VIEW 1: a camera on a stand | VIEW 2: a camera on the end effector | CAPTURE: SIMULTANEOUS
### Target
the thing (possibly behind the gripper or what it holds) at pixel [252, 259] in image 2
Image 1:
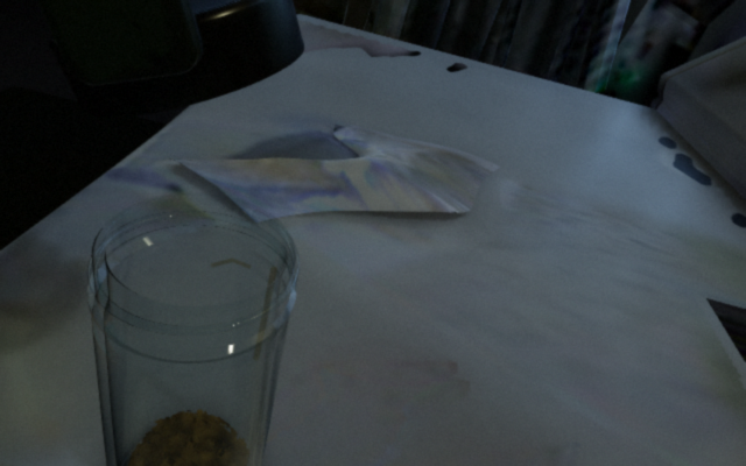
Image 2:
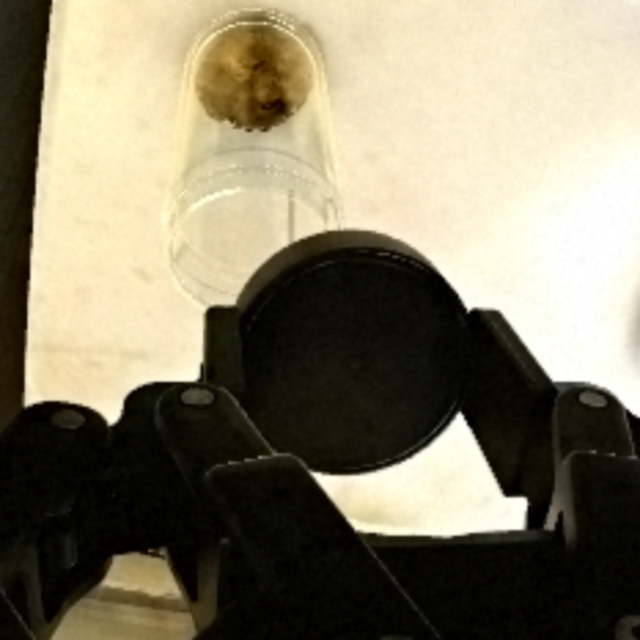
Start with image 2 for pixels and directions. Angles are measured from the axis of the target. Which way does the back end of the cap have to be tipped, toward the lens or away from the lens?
Away from the lens
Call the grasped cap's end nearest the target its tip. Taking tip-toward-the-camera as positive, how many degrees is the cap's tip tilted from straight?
-22 degrees
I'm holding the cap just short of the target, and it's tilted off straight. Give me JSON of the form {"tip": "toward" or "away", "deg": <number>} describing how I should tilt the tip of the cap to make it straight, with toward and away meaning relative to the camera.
{"tip": "toward", "deg": 22}
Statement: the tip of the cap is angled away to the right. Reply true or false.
false
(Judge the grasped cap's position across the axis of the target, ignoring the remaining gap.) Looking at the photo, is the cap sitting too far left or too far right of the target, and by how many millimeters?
Too far right, 21 mm
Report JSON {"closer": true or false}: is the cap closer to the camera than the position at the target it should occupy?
{"closer": true}
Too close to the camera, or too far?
Too close.
